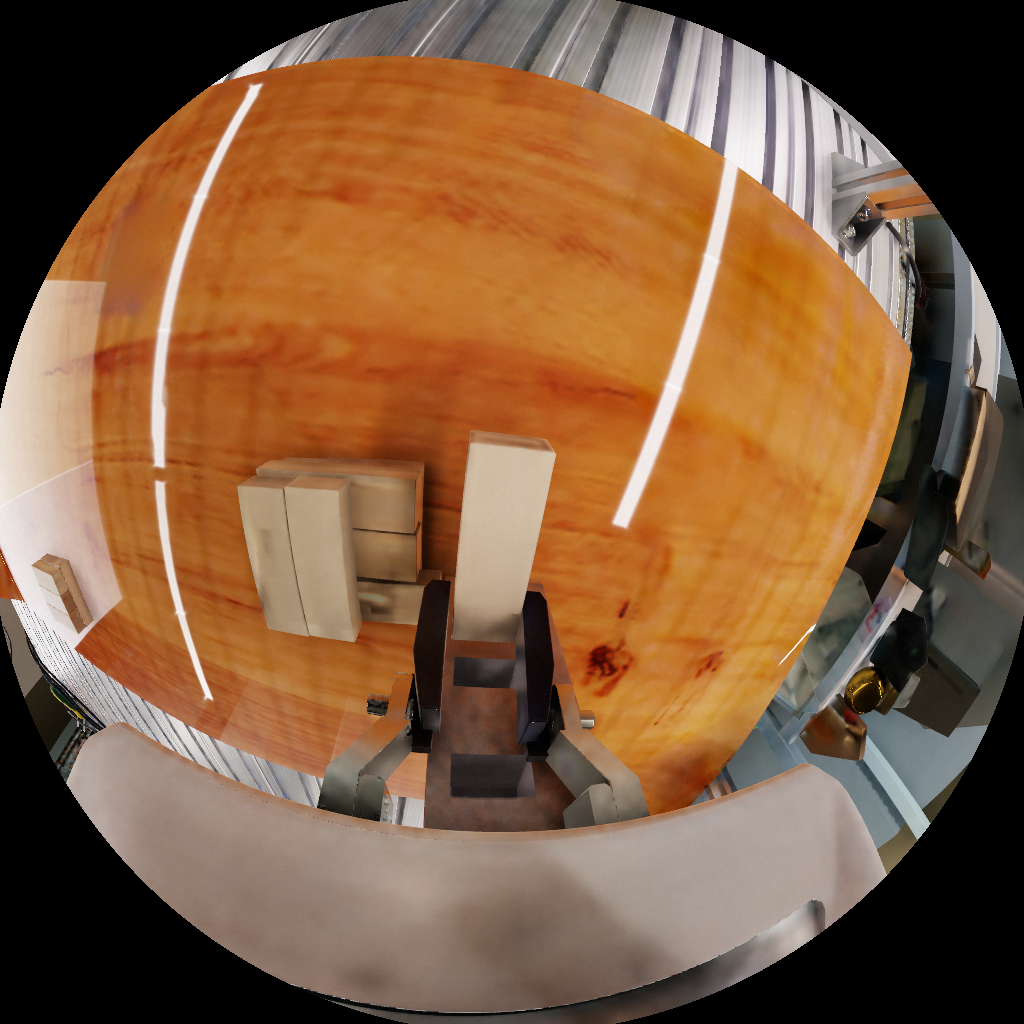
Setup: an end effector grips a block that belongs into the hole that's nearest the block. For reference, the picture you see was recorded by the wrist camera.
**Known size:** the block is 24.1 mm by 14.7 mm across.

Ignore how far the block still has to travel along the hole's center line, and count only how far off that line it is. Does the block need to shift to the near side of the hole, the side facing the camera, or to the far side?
near
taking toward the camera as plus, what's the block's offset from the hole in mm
-10.7 mm
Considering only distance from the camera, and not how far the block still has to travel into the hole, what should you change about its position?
Move it closer to the camera
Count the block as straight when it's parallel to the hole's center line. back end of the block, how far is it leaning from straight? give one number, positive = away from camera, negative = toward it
-5°
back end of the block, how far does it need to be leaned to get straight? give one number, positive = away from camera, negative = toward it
+5°
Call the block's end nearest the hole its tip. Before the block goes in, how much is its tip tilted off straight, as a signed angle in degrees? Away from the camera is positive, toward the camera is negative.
+5°
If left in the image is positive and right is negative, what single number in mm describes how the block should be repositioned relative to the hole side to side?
-3.8 mm
